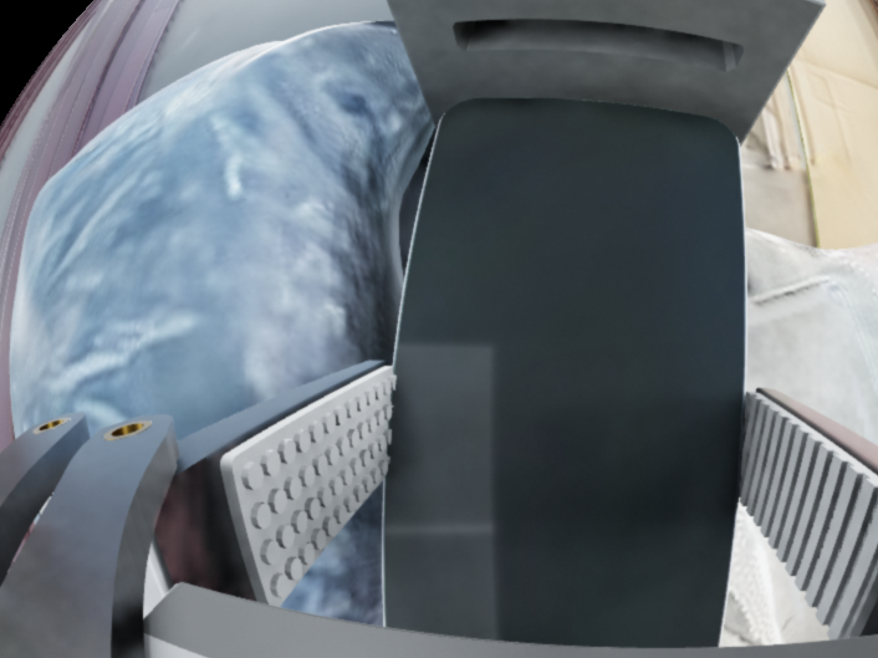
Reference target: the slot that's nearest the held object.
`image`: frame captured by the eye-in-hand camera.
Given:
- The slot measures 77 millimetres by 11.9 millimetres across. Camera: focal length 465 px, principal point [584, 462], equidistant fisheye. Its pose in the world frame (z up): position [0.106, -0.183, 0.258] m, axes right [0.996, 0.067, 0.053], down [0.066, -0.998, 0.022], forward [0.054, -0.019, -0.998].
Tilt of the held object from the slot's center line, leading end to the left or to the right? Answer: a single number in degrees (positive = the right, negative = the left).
0

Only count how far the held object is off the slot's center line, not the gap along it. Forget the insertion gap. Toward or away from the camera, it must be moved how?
Toward the camera

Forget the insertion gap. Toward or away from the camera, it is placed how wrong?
Too far away from the camera

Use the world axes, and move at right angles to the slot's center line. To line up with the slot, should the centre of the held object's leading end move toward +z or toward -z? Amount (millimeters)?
+z, 7 mm

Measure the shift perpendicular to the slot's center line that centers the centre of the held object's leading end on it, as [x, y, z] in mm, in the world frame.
[-0.1, 0.0, 7.1]

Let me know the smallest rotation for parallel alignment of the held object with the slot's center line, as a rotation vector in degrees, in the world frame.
[0, 0, 0]
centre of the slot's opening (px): [598, 37]
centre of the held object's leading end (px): [591, 108]
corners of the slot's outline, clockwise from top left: [451, 22], [746, 46], [733, 73], [458, 51]
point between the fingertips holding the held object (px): [570, 414]
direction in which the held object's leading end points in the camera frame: [0.07, -1.00, -0.02]
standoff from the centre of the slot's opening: 23 mm
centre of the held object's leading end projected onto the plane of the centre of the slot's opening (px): [596, 55]
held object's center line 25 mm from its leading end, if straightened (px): [585, 184]
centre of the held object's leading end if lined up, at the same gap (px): [593, 90]
